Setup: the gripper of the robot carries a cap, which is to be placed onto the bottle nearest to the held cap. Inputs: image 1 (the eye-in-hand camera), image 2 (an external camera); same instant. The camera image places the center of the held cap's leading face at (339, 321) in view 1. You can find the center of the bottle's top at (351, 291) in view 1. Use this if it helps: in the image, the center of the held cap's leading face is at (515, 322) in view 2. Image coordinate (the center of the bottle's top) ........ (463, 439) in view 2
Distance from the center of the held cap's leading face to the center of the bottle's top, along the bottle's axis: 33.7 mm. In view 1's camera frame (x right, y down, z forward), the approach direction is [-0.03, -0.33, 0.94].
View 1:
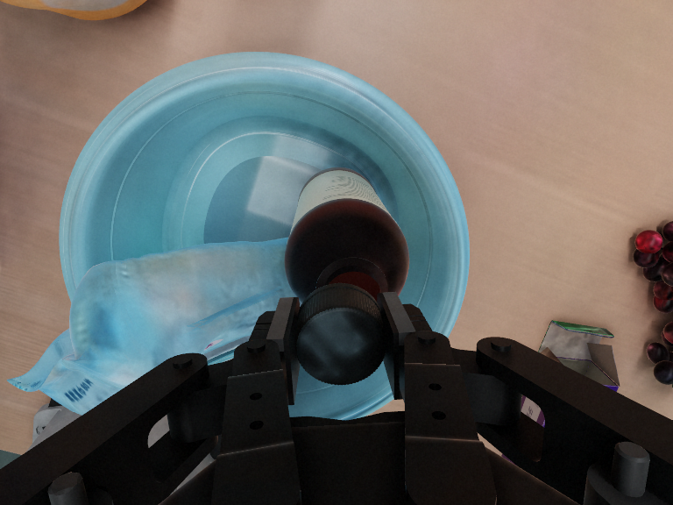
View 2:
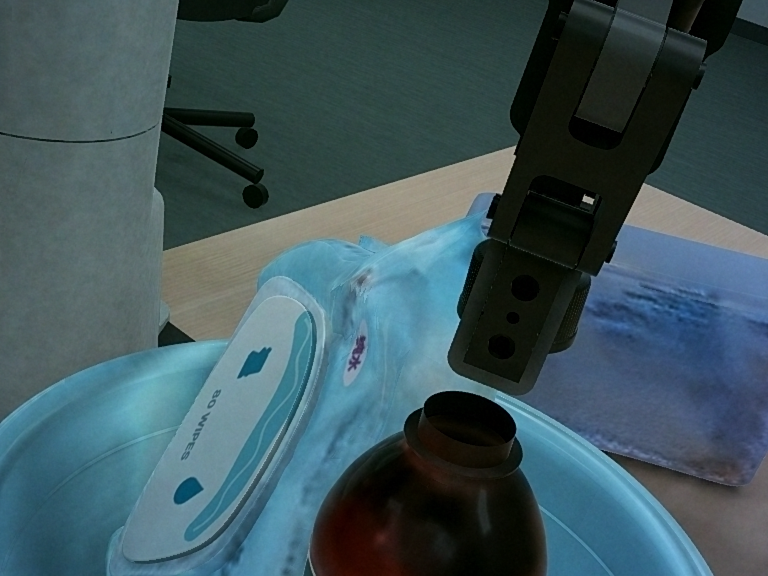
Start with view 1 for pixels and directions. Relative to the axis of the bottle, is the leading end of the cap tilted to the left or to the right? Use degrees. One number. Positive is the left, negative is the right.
0

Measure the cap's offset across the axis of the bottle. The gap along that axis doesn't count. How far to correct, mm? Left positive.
-6.2 mm

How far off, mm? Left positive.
6.2 mm

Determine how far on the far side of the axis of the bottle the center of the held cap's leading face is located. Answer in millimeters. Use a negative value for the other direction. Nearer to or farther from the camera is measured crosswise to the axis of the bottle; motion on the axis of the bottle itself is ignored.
-4.5

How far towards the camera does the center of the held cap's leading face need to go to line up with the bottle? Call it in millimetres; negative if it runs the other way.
-4.5
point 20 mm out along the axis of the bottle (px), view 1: (355, 313)
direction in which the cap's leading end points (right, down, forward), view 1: [-0.02, -0.34, 0.94]
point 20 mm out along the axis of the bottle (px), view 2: (482, 374)
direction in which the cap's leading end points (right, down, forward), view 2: [-0.21, 0.88, 0.43]
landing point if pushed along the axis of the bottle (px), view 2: (482, 431)
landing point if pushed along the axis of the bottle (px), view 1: (336, 284)
